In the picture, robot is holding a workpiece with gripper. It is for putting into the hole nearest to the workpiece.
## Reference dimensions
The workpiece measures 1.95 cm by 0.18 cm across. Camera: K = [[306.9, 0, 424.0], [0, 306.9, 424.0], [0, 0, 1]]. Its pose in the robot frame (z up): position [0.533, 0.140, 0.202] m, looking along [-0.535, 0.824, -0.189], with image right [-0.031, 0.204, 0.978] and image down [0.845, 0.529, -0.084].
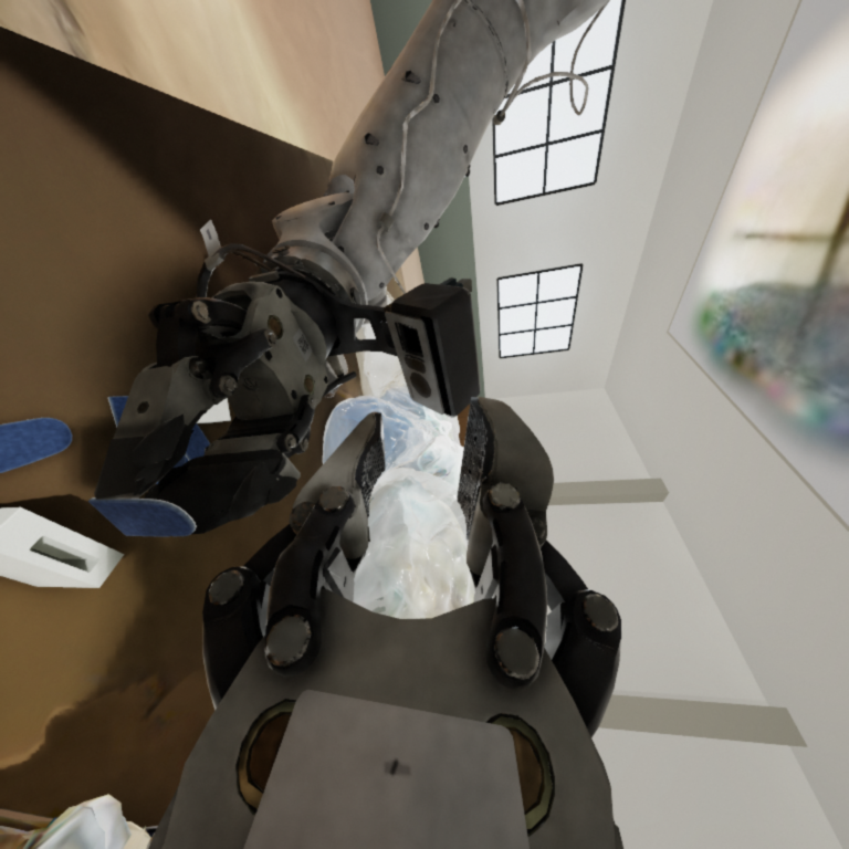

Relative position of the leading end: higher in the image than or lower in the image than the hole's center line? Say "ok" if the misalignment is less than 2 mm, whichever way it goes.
higher

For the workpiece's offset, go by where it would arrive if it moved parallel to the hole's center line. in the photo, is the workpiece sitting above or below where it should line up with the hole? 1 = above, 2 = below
1

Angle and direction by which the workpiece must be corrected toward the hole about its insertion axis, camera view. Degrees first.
12.1° counterclockwise

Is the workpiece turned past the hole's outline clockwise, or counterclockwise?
clockwise

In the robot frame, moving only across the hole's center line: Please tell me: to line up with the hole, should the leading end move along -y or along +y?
+y

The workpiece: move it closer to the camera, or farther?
Farther

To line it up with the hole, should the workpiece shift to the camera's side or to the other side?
the other side

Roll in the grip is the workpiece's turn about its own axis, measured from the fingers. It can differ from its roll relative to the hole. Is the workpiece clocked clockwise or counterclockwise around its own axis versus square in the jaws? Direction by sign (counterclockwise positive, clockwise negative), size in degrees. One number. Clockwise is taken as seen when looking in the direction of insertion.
-11.6

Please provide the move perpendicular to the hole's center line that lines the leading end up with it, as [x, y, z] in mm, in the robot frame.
[11.2, 10.3, 0.0]

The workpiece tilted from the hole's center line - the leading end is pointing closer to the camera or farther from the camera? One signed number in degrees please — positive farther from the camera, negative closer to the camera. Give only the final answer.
1.3

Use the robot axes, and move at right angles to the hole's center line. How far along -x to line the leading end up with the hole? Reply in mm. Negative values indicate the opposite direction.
-11

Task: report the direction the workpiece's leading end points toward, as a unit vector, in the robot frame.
[-0.04, 0.01, -1.00]

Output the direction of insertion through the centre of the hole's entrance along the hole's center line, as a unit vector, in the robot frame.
[0.00, 0.00, -1.00]

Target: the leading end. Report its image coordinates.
(109, 517)

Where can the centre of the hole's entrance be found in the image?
(67, 554)

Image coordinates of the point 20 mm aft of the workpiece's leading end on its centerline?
(151, 518)

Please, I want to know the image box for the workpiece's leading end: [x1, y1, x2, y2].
[86, 497, 129, 536]

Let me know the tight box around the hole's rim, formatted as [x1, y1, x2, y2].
[28, 535, 100, 572]

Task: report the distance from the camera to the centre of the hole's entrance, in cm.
19.3 cm

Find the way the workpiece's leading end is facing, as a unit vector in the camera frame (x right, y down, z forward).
[-0.97, 0.05, 0.22]

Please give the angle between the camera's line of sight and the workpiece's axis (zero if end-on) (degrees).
32.3

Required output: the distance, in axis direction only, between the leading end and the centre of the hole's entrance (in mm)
27

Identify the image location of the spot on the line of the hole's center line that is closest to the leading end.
(120, 554)

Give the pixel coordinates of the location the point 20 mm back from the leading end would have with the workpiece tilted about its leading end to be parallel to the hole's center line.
(153, 515)

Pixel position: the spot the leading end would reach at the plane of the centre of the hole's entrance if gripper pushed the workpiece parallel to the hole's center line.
(55, 519)
